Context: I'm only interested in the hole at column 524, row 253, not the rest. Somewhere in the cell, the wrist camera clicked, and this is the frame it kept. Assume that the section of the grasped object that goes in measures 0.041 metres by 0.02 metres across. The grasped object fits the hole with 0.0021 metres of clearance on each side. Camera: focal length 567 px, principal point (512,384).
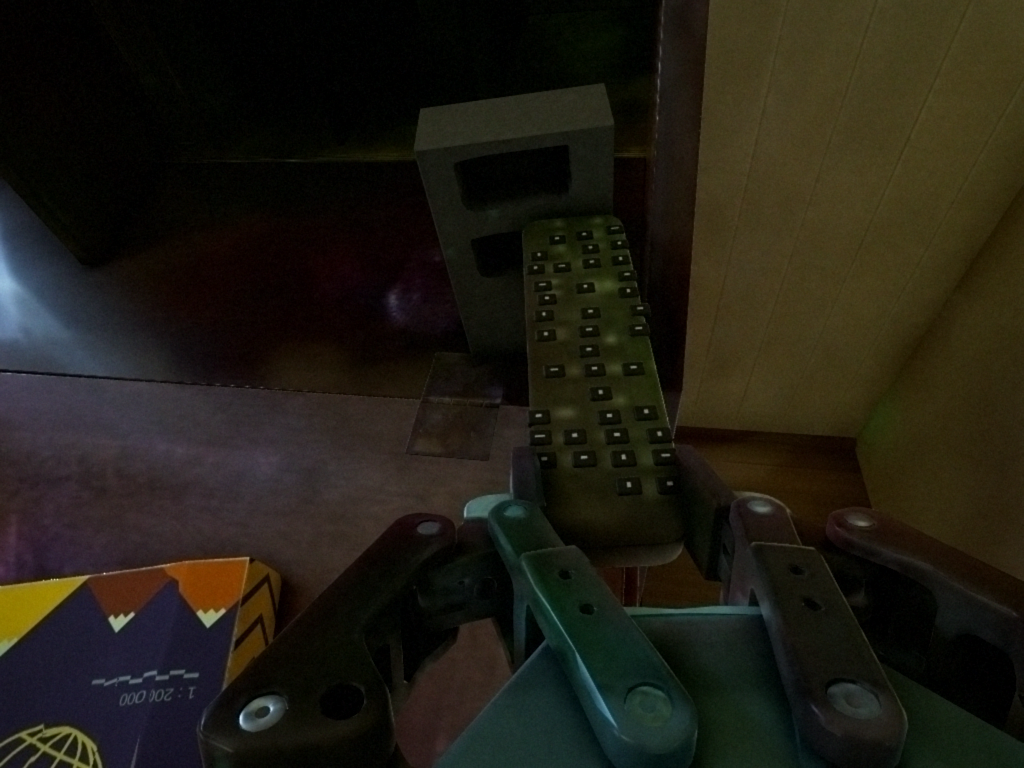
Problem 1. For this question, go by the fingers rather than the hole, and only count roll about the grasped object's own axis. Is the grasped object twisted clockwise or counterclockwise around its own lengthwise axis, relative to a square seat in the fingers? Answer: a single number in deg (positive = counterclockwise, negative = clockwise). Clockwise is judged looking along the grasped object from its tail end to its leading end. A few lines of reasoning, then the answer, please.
Across its leading end, its midline runs from (530,237) to (611,230)
Square in the fingers, that would run from (530,233) to (611,234)
So it's rolled about 7° counterclockwise
So: 7
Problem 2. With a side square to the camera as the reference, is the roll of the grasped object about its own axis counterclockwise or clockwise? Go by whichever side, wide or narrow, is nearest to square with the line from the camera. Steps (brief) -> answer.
Across its leading end, its midline runs from (530,237) to (611,230)
Square to the camera, that would run from (531,240) to (611,226)
So it's rolled about 5° clockwise
So: clockwise
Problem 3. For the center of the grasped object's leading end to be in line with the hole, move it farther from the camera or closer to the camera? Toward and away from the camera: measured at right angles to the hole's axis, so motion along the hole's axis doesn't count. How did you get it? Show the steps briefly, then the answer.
Leading end at (570,233), hole at (524,253)
Gap along the axis ≈ 2.1 mm
Pushed straight in, it lands at (570,230)
Its miss has a component of 17.3 px closer to the camera
Scale that way ≈ 1.86 px/mm
Offset = 17.3 / 1.86 = 9.3 mm
So: farther
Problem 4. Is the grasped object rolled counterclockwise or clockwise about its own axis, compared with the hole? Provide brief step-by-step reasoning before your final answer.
Across its leading end, its midline runs from (530,237) to (611,230)
Matched to the hole, that would run from (530,238) to (611,229)
So it's rolled about 2° clockwise
So: clockwise
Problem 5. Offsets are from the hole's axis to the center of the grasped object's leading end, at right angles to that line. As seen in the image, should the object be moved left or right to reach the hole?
Left
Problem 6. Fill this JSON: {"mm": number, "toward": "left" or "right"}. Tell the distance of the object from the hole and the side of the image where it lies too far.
{"mm": 20.7, "toward": "right"}
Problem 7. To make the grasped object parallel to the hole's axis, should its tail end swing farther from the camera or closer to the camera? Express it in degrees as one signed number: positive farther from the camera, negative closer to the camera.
1
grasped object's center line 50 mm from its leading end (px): (581,316)
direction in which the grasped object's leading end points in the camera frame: [-0.02, -0.78, 0.63]
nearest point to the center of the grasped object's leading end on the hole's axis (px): (524,256)
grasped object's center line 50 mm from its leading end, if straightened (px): (581,317)
